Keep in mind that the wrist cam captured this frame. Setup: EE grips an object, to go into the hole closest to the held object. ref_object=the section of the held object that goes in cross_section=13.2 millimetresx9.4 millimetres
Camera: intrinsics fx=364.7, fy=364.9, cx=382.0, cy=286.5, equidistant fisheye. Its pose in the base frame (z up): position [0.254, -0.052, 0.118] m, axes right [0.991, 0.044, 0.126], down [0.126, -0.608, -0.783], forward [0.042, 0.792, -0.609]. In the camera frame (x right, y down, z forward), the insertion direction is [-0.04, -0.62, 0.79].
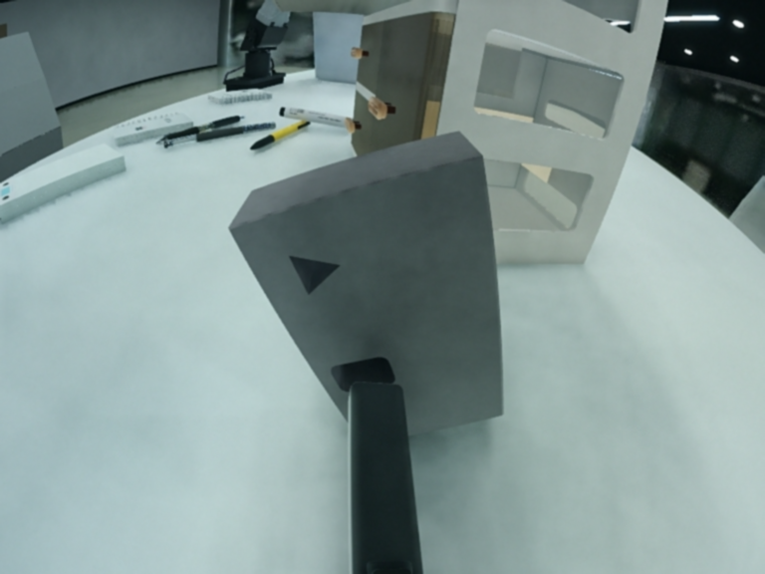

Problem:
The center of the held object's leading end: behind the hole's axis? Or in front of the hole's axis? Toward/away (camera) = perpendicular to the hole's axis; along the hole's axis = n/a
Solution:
In front
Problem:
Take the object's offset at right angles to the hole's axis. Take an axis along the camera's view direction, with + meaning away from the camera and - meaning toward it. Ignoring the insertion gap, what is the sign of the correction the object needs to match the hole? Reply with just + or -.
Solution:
+
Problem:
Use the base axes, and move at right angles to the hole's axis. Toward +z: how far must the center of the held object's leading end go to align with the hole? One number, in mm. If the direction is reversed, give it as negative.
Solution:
-2.4
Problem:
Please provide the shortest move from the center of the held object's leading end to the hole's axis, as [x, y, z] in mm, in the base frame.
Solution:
[-2.7, -0.2, -2.4]
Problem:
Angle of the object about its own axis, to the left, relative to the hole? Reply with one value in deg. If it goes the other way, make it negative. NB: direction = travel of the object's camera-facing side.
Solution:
-23
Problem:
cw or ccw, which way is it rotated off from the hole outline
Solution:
cw
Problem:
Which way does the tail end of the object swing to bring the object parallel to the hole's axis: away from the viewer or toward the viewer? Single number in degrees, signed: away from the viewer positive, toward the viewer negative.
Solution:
+1
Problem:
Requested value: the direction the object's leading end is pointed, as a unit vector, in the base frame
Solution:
[-0.10, 1.00, -0.02]
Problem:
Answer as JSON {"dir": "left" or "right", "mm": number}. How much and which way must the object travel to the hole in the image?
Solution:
{"dir": "left", "mm": 3.0}
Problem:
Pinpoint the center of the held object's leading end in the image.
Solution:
(375, 390)
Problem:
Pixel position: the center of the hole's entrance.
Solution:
(363, 375)
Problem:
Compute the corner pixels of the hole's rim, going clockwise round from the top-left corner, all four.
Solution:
(327, 367), (386, 355), (397, 382), (342, 393)
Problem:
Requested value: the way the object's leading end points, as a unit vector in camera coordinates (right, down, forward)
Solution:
[-0.05, -0.60, 0.80]
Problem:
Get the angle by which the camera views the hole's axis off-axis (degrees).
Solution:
52°
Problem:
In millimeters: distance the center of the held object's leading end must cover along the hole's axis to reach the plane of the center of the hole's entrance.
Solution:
6.6 mm
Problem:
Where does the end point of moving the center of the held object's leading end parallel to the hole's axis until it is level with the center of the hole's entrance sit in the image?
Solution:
(374, 370)
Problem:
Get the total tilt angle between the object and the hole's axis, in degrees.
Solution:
1°
